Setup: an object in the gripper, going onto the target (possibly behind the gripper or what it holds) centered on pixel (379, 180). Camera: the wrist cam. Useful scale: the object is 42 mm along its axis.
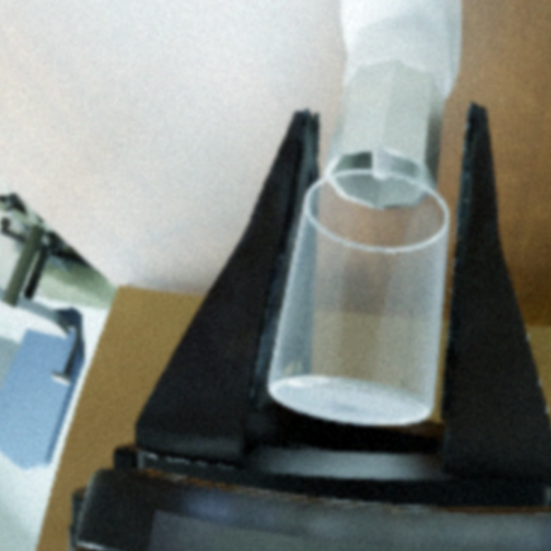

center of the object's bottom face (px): (376, 213)
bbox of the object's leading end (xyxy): [305, 168, 449, 249]
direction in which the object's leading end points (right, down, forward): [0.12, -0.81, 0.57]
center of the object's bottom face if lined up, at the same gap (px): (373, 218)
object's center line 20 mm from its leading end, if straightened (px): (363, 300)
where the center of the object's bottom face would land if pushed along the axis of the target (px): (382, 174)
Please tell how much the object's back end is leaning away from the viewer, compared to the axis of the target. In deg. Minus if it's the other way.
-3
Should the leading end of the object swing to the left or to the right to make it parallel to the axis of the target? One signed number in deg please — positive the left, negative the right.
-1
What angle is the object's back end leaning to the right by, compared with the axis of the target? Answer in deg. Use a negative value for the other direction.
1
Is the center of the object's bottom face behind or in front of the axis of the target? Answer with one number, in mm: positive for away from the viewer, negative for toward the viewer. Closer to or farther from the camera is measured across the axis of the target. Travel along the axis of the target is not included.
-2.3
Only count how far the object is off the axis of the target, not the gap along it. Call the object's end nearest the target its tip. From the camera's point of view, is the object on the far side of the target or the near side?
The near side
